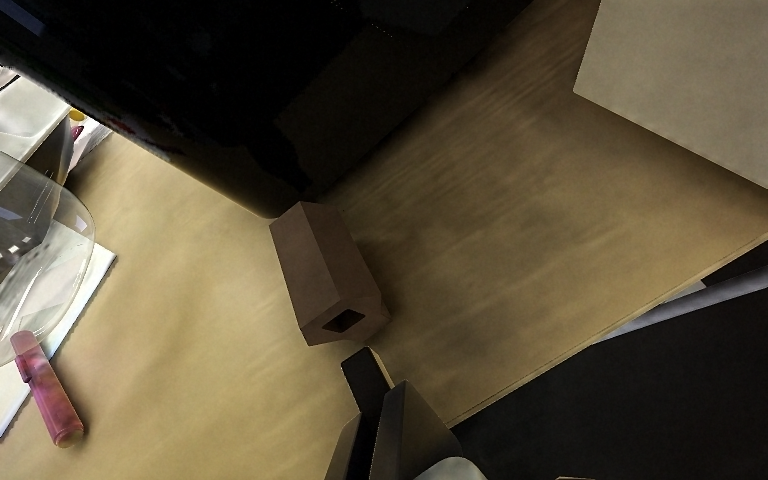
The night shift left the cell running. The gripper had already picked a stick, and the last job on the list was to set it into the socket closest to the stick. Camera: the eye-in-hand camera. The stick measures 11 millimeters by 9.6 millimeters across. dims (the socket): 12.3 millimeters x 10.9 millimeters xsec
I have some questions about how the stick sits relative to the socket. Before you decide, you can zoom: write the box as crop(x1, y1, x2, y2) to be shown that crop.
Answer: crop(280, 280, 430, 430)
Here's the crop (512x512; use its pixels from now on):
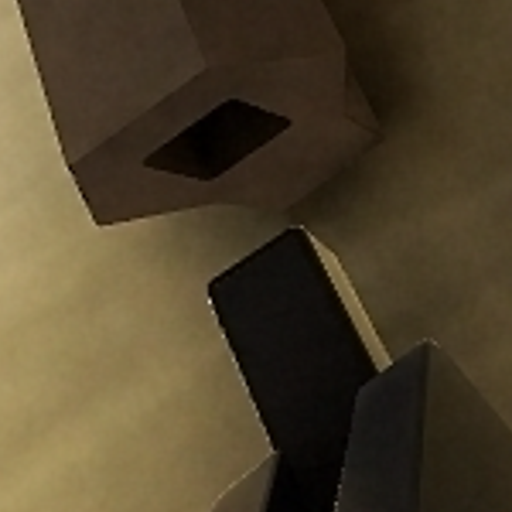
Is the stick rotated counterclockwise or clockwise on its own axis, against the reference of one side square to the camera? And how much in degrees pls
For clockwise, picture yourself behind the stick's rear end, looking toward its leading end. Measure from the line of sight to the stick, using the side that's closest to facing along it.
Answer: Counterclockwise, 11 degrees
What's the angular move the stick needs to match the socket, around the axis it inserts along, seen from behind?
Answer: 13 degrees counterclockwise
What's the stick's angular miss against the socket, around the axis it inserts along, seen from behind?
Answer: 13 degrees clockwise
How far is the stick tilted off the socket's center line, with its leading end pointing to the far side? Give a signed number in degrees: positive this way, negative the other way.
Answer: 4
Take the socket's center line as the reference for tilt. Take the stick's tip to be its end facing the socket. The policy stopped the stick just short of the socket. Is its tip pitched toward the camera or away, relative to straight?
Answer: Its tip is pitched away from the camera.
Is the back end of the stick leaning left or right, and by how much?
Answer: Right, 3°
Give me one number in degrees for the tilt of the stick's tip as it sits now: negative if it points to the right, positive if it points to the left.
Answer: +3°
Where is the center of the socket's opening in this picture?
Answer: x=219, y=142
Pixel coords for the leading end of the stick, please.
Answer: x=269, y=264
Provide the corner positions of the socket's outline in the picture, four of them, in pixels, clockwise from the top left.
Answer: x=135, y=164, x=230, y=97, x=296, y=121, x=210, y=182
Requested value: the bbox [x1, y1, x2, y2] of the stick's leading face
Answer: [198, 216, 333, 309]
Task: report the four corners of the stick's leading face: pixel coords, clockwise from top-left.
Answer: x=198, y=283, x=297, y=216, x=333, y=248, x=243, y=309
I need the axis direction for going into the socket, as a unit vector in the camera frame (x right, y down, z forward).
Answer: [-0.43, -0.71, 0.56]
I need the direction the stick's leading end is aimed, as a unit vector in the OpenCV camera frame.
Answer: [-0.48, -0.64, 0.60]
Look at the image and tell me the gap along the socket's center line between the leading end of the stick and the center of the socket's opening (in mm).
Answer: 12.2 mm
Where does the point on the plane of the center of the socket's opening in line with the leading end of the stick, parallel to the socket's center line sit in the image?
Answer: x=220, y=142
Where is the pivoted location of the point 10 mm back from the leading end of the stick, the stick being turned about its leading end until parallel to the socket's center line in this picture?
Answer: x=316, y=380
